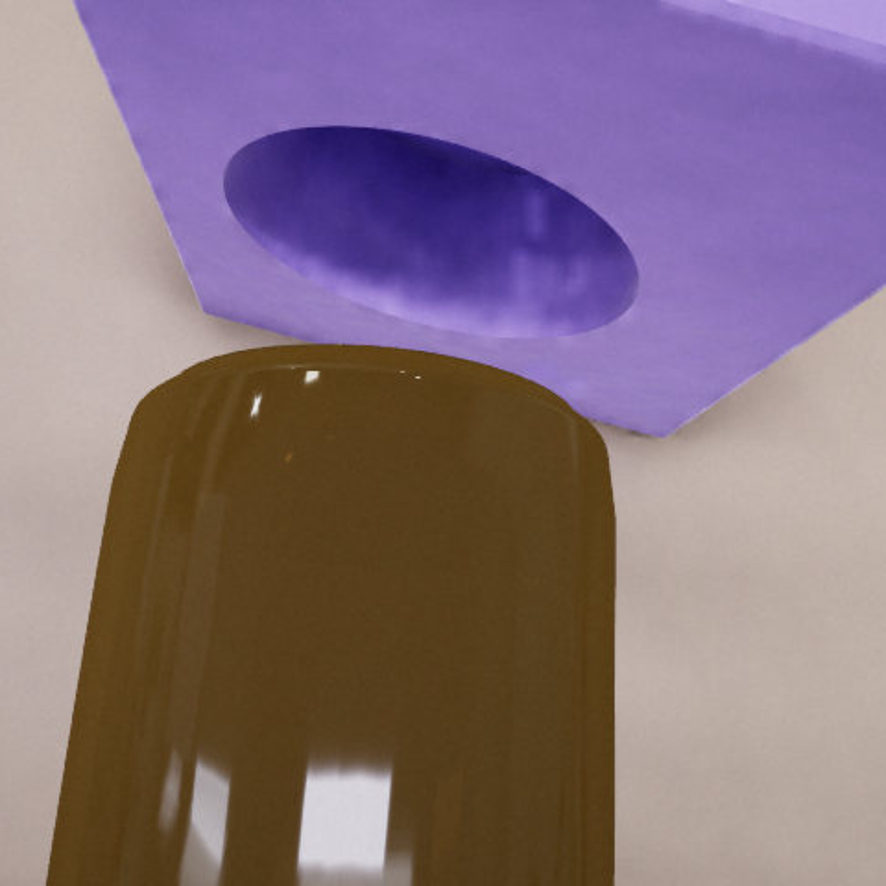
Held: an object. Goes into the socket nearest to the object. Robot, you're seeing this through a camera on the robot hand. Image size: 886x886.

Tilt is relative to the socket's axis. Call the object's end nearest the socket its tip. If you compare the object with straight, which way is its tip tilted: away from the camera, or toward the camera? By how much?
Away from the camera, 4 degrees

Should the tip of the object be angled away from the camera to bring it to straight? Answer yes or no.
no

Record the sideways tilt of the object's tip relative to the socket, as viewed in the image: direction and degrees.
Left, 10°

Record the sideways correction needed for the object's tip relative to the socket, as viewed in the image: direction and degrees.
Right, 10°

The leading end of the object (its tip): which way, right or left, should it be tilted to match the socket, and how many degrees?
Right, 10°

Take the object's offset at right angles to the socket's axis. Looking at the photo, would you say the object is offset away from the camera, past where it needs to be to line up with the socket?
No

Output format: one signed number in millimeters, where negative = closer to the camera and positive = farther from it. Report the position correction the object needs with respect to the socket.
12.0
